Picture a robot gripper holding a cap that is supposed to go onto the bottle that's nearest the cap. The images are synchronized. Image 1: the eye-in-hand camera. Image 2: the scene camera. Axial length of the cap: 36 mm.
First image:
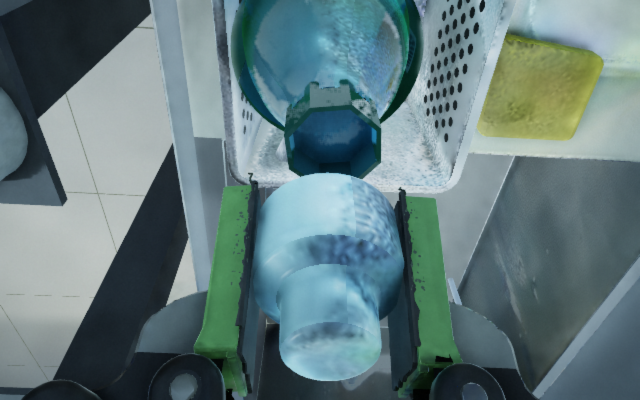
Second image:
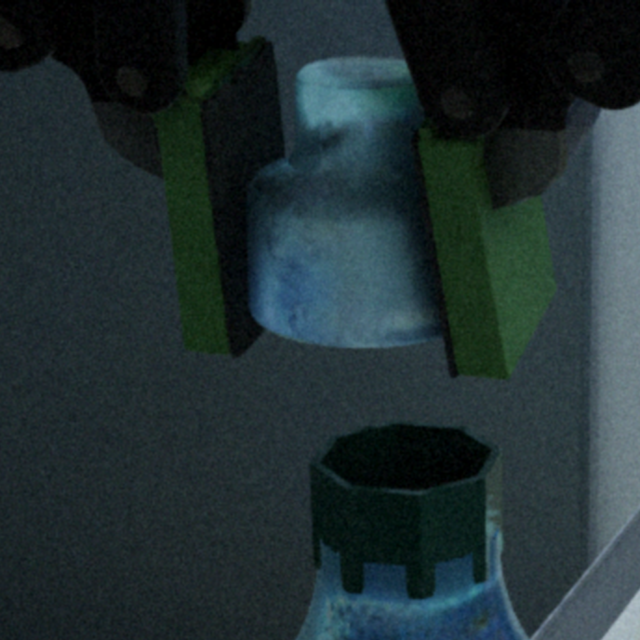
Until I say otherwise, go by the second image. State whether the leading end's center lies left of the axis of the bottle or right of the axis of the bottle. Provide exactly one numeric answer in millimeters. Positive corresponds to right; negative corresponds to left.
-4.9
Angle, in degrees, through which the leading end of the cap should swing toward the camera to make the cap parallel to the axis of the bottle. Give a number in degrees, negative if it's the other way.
-1
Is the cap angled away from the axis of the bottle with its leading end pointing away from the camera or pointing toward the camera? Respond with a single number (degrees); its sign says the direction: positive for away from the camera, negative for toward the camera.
-1
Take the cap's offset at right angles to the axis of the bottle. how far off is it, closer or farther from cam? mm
closer, 5.6 mm
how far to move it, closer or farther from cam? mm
farther, 5.6 mm
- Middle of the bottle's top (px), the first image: x=333, y=149
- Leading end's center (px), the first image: x=326, y=227
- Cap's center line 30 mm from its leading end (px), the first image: x=329, y=329
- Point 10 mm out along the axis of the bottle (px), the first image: x=335, y=169
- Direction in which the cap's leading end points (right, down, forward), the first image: [-0.01, -0.61, 0.79]
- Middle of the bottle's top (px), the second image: x=406, y=456
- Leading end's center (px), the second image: x=369, y=311
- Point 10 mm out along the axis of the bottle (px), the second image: x=405, y=394
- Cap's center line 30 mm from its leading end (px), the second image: x=364, y=109
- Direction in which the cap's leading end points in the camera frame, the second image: [0.00, 0.93, 0.37]
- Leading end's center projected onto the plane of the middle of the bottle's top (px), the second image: x=374, y=471
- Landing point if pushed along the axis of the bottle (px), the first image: x=324, y=169
